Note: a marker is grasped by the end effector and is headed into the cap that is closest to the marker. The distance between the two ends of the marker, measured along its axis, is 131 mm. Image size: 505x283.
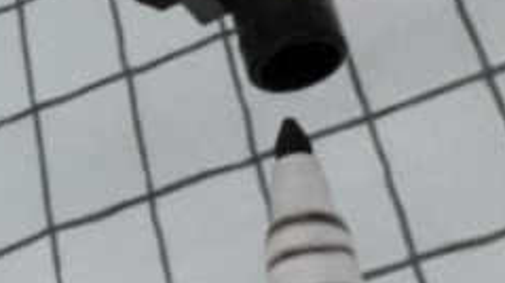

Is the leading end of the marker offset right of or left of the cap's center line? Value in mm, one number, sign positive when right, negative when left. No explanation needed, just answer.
-4
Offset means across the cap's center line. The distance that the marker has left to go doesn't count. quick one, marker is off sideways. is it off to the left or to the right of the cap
to the left
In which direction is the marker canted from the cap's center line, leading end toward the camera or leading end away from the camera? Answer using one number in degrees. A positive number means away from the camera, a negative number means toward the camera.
+10
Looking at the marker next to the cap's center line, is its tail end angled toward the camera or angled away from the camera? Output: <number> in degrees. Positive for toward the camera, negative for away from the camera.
+10
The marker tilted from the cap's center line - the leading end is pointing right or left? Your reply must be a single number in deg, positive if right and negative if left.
+7
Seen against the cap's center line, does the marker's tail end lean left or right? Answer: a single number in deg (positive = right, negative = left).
-7
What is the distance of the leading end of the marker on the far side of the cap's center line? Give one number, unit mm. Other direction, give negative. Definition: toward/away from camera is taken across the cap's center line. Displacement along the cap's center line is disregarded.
-4
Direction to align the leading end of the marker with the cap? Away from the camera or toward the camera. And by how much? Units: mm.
away, 4 mm
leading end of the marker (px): (288, 119)
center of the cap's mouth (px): (299, 66)
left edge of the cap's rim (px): (259, 79)
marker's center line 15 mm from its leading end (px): (303, 210)
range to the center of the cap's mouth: 12.3 cm
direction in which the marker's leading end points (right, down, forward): [-0.12, -0.84, 0.53]
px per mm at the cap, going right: 6.6
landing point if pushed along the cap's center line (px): (270, 63)
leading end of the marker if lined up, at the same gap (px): (318, 121)
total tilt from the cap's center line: 12 degrees
